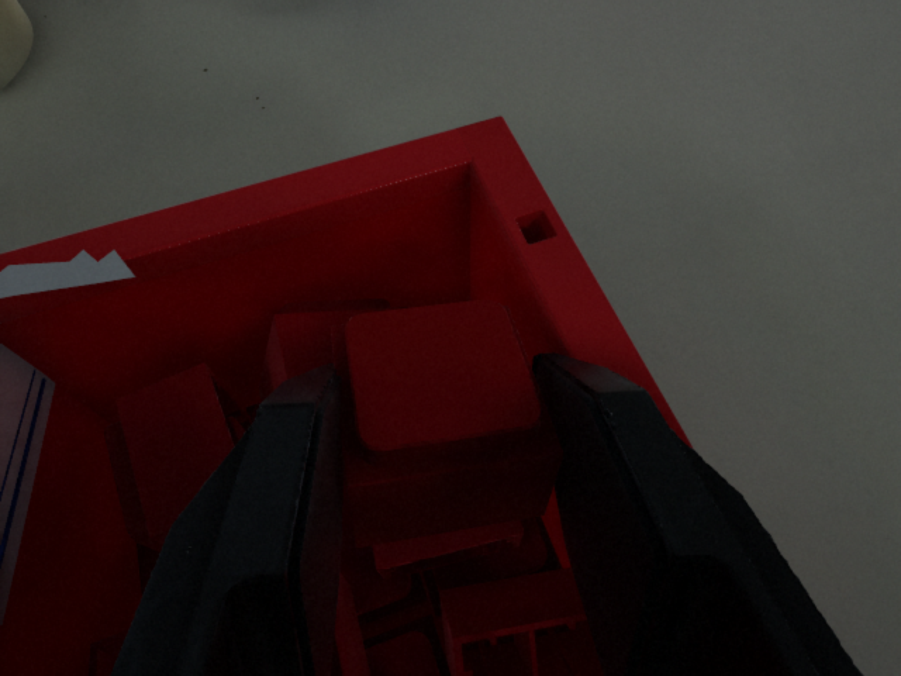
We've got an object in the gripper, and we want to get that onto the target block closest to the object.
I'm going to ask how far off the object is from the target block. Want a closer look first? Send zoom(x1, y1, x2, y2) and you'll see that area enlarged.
zoom(210, 240, 610, 640)
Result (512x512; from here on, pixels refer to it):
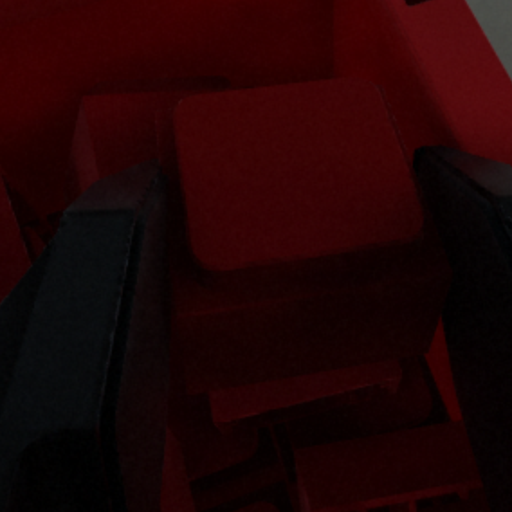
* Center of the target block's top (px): [295, 341]
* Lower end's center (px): [289, 270]
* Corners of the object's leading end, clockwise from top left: [167, 198], [369, 171], [429, 353], [187, 396]
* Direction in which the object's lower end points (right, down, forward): [-0.04, 0.68, 0.73]
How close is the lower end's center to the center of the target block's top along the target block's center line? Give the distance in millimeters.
Hard to tell from nearly end-on: roughly 20 to 34 mm. A look from the side would settle it.
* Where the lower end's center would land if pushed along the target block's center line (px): [296, 319]
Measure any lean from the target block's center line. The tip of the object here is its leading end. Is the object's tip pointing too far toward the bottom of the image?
Yes
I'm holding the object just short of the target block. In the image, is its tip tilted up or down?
Down
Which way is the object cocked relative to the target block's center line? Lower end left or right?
Left
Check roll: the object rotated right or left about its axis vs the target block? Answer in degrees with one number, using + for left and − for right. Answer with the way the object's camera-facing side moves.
+2.2
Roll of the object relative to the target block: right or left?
Left
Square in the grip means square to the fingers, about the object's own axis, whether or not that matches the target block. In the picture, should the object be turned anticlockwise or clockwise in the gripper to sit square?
clockwise
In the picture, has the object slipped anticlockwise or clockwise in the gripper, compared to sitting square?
anticlockwise
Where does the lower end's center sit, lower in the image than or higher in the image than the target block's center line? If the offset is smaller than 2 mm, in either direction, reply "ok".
Higher
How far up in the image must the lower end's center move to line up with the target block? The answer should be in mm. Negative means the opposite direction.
-3.7
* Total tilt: 14.4 degrees
